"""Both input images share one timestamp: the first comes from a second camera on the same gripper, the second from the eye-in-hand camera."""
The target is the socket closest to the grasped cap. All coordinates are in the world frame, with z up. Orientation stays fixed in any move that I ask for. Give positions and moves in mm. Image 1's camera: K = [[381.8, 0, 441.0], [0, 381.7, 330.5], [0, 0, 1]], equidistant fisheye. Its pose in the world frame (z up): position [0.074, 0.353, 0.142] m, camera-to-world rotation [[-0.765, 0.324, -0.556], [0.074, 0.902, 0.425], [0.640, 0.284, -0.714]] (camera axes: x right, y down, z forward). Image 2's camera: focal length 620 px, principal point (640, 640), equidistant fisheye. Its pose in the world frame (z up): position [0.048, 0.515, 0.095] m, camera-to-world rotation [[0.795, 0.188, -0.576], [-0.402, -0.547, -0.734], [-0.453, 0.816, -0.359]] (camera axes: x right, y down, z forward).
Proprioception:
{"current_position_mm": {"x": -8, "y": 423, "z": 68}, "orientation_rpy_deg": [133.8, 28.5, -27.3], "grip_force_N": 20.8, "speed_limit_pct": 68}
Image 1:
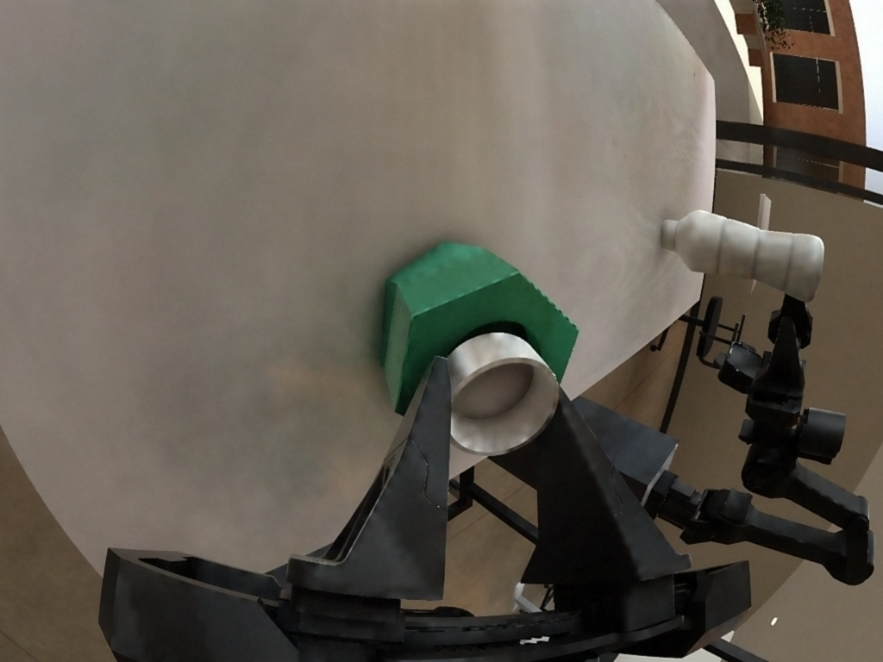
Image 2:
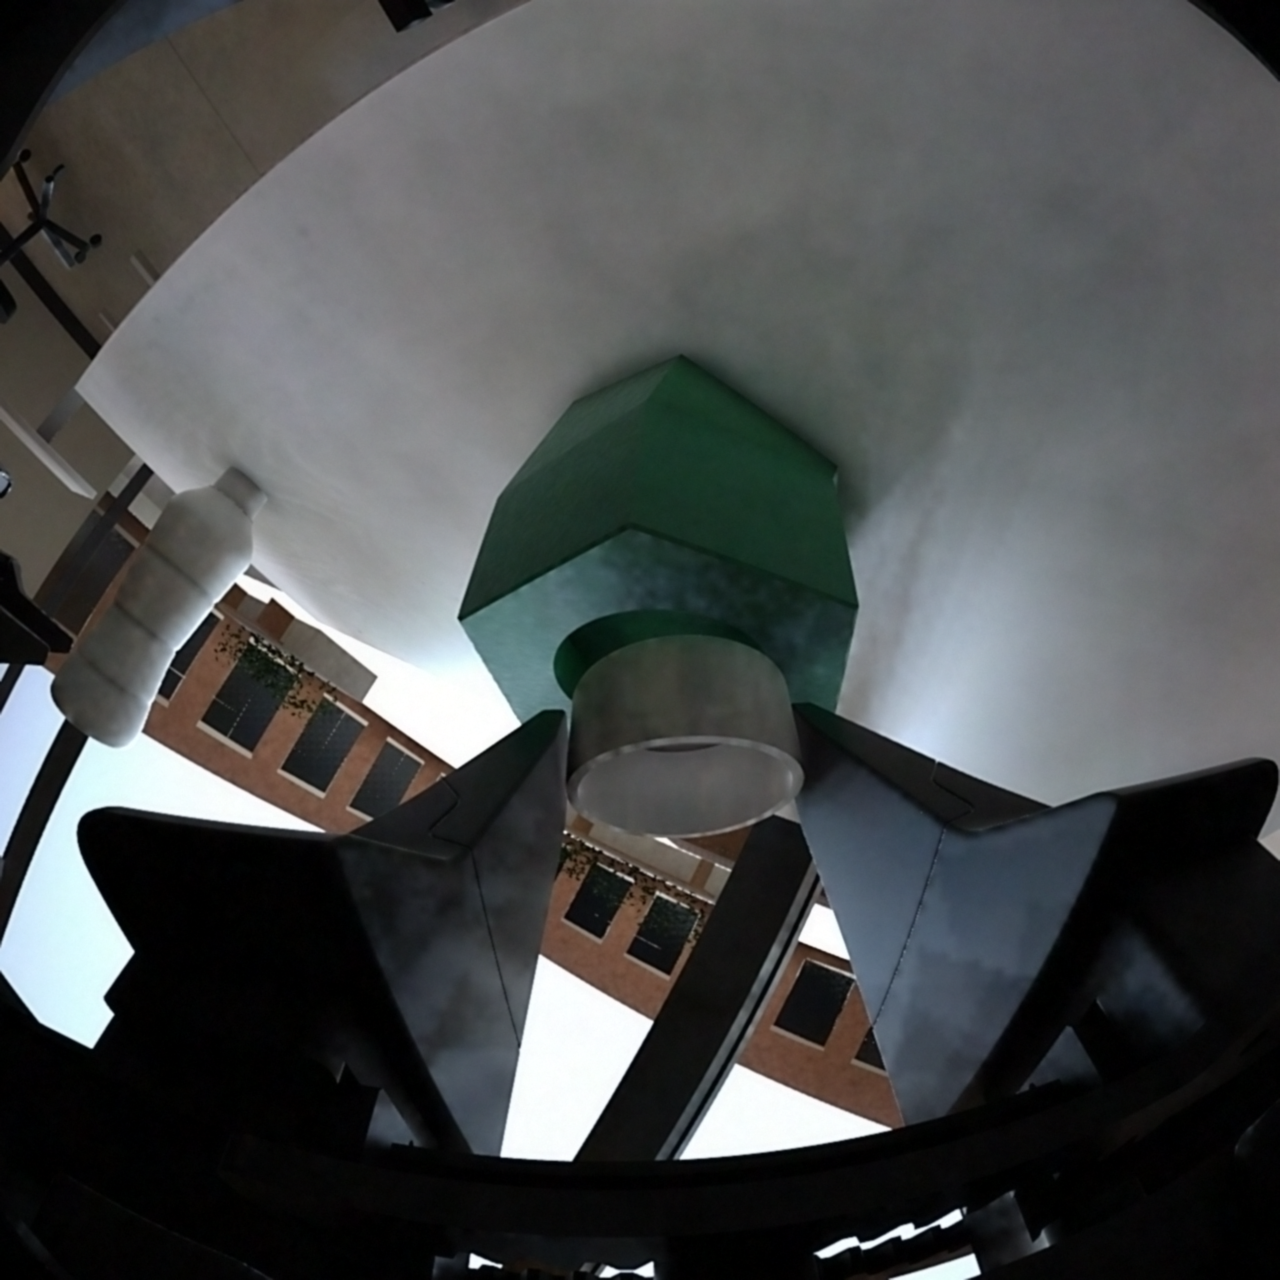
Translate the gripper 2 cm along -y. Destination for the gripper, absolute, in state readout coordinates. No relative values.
{"x": -8, "y": 403, "z": 68}
